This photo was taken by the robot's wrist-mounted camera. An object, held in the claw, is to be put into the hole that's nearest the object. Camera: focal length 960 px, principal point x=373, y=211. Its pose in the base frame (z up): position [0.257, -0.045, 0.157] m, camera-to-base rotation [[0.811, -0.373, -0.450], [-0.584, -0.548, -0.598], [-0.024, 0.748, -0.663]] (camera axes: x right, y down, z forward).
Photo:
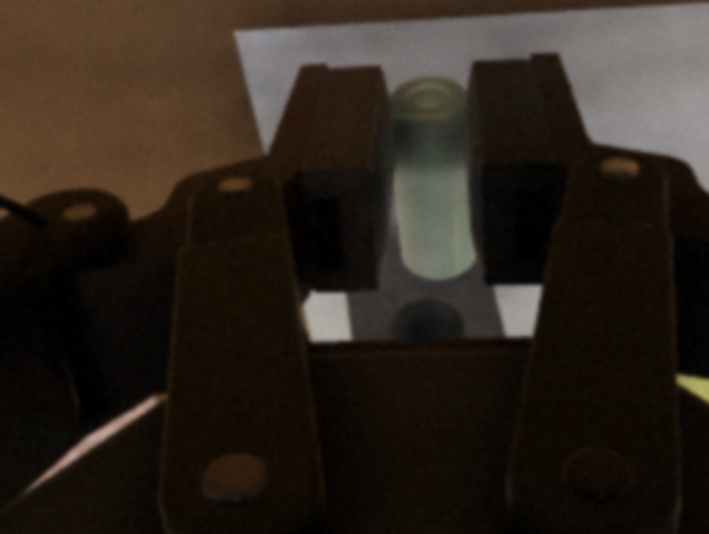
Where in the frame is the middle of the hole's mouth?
x=427, y=329
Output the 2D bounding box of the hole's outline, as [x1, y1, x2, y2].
[390, 298, 464, 360]
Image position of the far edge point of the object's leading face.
x=436, y=228
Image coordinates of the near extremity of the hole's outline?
x=429, y=360
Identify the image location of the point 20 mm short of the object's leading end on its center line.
x=434, y=178
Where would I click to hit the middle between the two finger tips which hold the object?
x=429, y=113
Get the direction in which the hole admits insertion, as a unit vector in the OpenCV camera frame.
[0.09, 0.66, 0.74]
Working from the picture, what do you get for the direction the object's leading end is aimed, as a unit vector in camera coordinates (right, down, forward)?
[0.09, 0.74, 0.66]
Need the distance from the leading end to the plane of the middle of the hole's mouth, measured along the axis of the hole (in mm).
26
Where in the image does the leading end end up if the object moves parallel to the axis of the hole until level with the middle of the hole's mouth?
x=443, y=327
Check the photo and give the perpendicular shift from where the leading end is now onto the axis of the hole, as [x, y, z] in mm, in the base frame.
[-3.2, 1.9, 0.4]
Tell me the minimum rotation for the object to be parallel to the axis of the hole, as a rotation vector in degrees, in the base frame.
[6, -3, 0]
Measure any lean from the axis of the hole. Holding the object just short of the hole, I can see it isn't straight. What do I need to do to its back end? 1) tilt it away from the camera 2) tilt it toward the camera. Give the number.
2
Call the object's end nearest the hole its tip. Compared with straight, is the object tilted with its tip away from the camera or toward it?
It's tilted with its tip toward the camera.
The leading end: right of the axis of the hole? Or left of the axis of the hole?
Right
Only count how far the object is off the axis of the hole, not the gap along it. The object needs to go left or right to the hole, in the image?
Left
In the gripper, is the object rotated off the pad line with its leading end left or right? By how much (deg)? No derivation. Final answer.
1° right
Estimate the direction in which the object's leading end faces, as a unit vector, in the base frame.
[-0.50, -0.86, 0.12]
